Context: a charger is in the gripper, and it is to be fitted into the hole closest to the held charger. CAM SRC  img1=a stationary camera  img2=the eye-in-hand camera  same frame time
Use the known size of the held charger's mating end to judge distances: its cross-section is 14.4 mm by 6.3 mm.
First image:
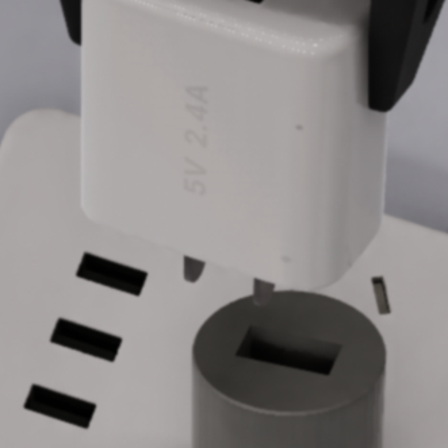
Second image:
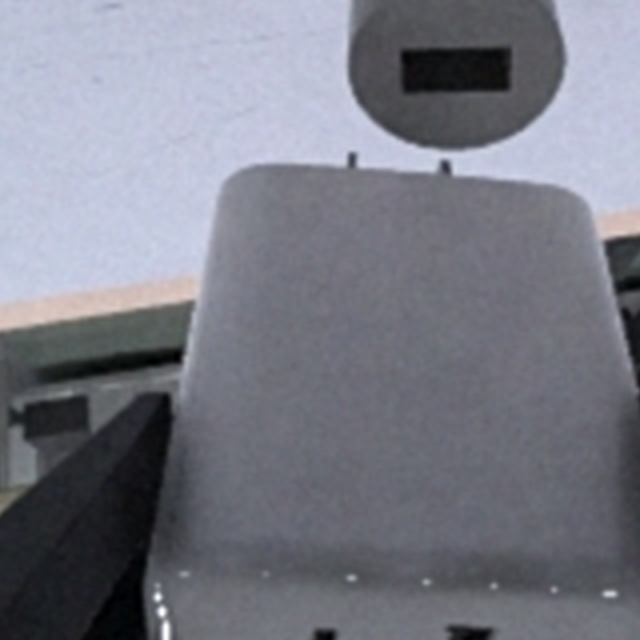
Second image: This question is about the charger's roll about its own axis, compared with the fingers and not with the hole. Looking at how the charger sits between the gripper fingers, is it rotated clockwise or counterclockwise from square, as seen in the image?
Clockwise

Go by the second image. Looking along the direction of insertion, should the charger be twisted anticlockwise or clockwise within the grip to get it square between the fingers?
anticlockwise

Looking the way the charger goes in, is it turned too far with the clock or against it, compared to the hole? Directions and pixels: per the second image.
With it

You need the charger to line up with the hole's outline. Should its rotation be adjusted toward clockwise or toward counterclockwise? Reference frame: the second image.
It should be adjusted toward counterclockwise.

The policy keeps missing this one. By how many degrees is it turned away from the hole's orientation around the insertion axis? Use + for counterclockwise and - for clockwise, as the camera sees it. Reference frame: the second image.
-9°

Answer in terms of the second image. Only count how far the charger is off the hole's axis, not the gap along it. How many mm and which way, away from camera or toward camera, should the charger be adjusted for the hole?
4.9 mm toward the camera.

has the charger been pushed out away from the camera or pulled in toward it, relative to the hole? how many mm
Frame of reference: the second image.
pushed out away from the camera, 4.9 mm

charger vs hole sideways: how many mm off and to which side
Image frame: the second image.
9.3 mm, left

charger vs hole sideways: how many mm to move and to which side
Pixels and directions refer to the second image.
9.3 mm, right
